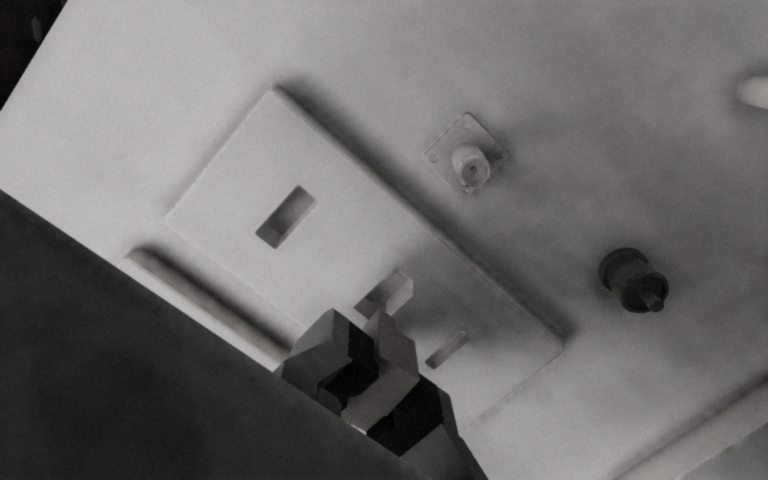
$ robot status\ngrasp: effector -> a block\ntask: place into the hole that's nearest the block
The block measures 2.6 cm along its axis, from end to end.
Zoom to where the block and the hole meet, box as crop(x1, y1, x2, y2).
crop(240, 210, 460, 430)
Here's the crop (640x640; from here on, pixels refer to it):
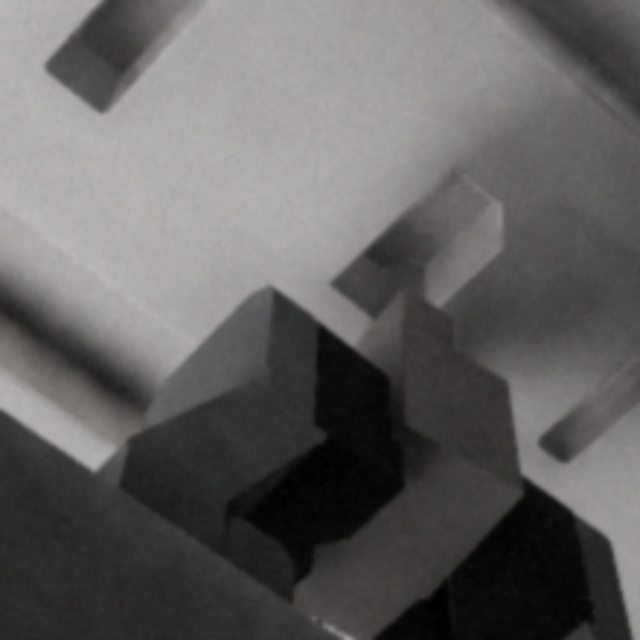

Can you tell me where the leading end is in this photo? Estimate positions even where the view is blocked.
(388, 364)

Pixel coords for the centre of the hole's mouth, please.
(425, 255)

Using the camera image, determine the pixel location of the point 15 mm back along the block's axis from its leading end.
(389, 460)

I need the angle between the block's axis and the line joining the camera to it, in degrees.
35

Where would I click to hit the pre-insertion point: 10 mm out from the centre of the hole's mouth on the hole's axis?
(425, 309)

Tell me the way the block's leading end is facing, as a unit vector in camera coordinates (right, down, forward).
[-0.03, -0.41, 0.91]

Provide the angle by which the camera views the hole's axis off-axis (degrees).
30

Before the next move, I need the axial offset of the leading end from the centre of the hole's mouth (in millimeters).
6.7

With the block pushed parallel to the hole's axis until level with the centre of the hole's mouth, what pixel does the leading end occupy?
(389, 327)

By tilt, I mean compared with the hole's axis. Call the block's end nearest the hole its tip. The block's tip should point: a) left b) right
b

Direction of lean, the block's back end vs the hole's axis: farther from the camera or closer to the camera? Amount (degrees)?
0°

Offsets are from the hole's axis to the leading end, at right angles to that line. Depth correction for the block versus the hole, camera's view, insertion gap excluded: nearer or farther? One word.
nearer

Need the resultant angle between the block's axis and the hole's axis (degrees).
2
